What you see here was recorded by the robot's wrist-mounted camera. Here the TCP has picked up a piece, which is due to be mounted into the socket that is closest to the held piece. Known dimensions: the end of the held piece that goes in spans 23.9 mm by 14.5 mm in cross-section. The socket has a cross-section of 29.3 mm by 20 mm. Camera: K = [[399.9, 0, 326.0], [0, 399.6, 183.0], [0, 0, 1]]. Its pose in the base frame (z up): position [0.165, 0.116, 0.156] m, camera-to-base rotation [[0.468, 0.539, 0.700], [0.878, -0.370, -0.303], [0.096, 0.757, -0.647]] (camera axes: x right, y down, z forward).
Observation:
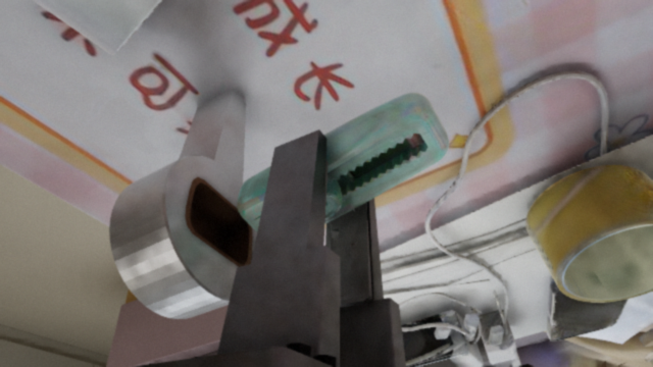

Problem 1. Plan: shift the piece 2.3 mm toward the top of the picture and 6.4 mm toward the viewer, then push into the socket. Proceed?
No. Swing the piece's tail end 5 deg toward the bottom of the picture, pivoting on its leading end. Roll it 8 deg anticlockwise, as seen from its tail end. Then make that move, and slide it straight in.

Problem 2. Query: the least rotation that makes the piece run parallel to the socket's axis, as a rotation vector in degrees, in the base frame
[3, 0, -4]

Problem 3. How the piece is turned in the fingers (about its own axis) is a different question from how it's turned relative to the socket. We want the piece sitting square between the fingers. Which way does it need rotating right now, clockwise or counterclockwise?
It needs rotating counterclockwise, by 12°.

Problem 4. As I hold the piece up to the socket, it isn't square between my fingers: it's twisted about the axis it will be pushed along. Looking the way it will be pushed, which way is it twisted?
Clockwise

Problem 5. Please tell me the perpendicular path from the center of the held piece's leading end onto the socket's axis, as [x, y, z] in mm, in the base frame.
[-6.2, 0.0, 2.6]

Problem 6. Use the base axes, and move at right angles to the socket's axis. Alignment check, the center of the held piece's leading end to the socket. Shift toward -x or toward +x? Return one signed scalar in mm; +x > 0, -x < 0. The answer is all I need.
-6.2

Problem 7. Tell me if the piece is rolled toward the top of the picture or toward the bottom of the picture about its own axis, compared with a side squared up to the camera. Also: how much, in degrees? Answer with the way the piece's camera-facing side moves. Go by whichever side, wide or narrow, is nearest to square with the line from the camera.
33 deg down
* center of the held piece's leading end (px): (252,219)
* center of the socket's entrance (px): (222,224)
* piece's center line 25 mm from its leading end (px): (311,186)
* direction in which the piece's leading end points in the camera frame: [-0.84, 0.45, 0.32]
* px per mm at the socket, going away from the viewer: 1.7
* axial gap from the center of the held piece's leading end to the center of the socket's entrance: 7.5 mm
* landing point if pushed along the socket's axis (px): (234,226)
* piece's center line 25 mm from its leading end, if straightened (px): (315,192)
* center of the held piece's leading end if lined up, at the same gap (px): (240,216)
